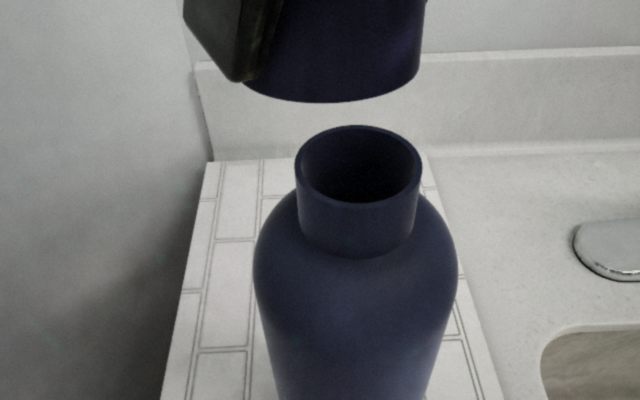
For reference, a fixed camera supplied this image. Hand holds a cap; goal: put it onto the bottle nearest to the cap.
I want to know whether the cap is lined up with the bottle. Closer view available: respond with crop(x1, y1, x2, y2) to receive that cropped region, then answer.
crop(120, 0, 480, 360)
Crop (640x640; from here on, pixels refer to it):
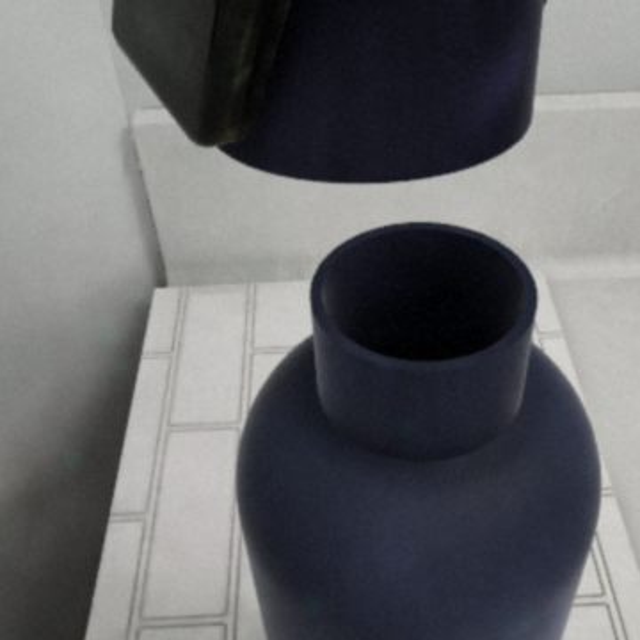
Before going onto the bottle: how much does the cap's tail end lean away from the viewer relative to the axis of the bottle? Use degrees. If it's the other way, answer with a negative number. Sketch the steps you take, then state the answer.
Lower end at [367, 118]
10 mm back along its center line: [366, 40]
If it were straight, that would be at [366, 45]
The difference has a component of 5.5 px away from the viewer
At about 3.59 px/mm, that's 5.5 / 3.59 = 1.5 mm
Its tail end leans asin(1.5 / 10) = 9° that way, so its lower end points toward the viewer
Final answer: 9
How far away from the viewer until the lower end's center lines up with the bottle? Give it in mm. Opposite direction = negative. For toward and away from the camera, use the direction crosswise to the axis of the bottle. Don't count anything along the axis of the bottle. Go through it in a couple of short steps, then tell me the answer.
Lower end at [367, 118], bottle at [422, 289]
Gap along the axis ≈ 32.0 mm
Pushed straight on, it lands at [371, 301]
Its miss has a component of 12.6 px toward the viewer
Scale that way ≈ 4.11 px/mm
Offset = 12.6 / 4.11 = 3.1 mm
Final answer: 3.1
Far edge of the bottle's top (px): [421, 221]
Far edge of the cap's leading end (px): [372, 68]
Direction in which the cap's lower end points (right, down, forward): [0.03, 0.81, 0.59]
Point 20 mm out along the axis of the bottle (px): [426, 183]
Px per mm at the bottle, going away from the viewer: 4.0
